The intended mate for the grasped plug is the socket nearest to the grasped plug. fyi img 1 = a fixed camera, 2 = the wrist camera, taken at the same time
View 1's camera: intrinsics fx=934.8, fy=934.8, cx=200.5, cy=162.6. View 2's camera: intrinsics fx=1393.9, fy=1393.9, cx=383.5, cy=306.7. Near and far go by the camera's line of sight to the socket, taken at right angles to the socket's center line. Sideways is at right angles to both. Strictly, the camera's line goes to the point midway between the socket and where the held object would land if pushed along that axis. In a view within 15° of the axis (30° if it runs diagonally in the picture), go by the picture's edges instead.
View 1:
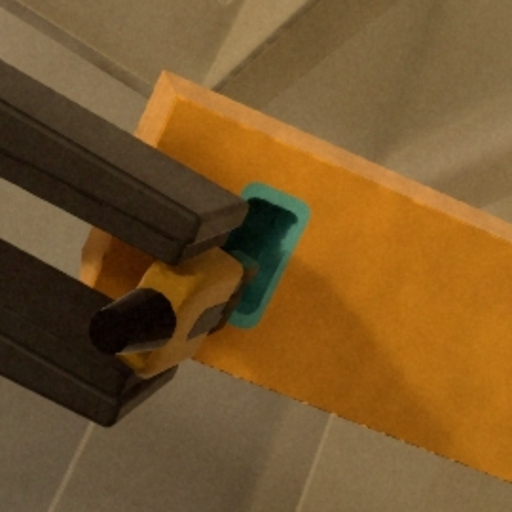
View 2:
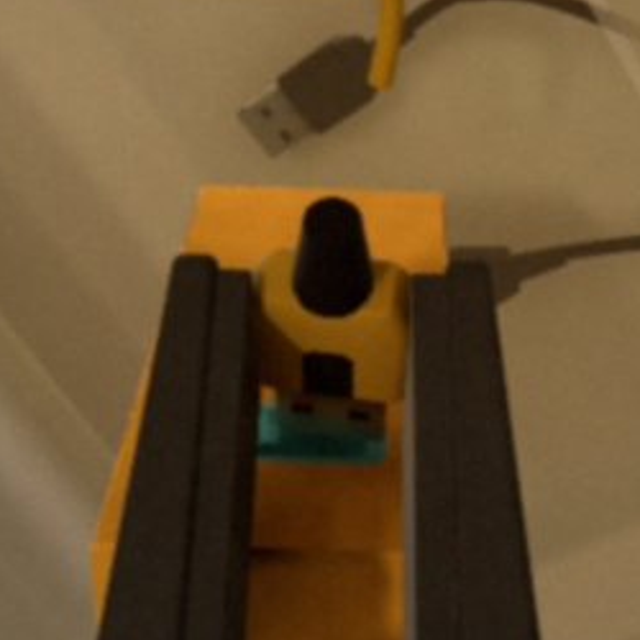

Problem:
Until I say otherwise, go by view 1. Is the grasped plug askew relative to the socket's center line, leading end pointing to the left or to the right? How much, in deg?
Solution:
21° right
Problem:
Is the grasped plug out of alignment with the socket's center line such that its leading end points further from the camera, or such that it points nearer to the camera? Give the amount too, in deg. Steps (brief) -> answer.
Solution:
Leading end at [229, 289]
30 mm back along its center line: [144, 319]
If it were straight, that would be at [262, 375]
The difference has a component of 84.0 px nearer to the camera
At about 7.7 px/mm, that's 84.0 / 7.7 = 10.9 mm
Its back end leans asin(10.9 / 30) = 21° that way, so its leading end points further from the camera
Answer: 21° further
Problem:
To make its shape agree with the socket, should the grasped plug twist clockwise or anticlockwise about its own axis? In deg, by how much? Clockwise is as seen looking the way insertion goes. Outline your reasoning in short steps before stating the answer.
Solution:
Across its leading end, its midline runs from [218, 281] to [241, 298]
Matched to the socket, that would run from [217, 282] to [242, 296]
So it's rolled about 6° clockwise
Answer: 6° anticlockwise
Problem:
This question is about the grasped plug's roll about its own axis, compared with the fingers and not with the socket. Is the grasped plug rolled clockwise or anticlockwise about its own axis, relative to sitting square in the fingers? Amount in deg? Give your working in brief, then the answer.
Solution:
Across its leading end, its midline runs from [218, 281] to [241, 298]
Square in the fingers, that would run from [217, 282] to [242, 296]
So it's rolled about 7° clockwise
Answer: 7° clockwise
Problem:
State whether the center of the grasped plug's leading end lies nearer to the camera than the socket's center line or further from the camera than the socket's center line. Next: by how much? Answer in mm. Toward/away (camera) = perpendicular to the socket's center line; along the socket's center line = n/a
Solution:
2.3 mm further
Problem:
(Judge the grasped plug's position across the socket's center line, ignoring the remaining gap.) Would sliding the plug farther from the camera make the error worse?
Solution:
Yes
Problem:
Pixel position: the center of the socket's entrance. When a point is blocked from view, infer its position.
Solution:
[250, 256]
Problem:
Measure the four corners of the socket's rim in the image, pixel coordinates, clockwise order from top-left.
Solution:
[248, 193], [302, 216], [252, 318], [199, 297]
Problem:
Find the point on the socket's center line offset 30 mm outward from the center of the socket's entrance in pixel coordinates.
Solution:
[287, 332]
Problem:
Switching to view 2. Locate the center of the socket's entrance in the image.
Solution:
[287, 432]
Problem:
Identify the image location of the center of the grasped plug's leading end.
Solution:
[333, 418]
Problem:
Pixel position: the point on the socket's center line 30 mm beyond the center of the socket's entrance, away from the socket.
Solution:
[286, 188]
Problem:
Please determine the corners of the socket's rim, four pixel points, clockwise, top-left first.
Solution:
[212, 407], [368, 412], [366, 458], [202, 453]
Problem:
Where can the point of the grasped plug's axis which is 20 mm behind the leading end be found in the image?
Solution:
[333, 329]
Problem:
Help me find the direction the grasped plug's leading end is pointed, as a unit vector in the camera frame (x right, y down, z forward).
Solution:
[-0.03, 0.50, 0.86]
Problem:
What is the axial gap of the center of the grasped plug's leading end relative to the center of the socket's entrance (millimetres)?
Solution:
3.1
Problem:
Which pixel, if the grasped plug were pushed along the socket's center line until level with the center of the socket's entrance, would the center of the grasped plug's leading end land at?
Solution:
[333, 441]
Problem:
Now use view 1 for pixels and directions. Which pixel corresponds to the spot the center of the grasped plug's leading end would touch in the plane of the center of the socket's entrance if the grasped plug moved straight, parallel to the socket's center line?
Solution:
[227, 282]
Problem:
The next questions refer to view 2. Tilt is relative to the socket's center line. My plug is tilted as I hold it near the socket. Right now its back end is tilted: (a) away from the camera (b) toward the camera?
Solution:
b
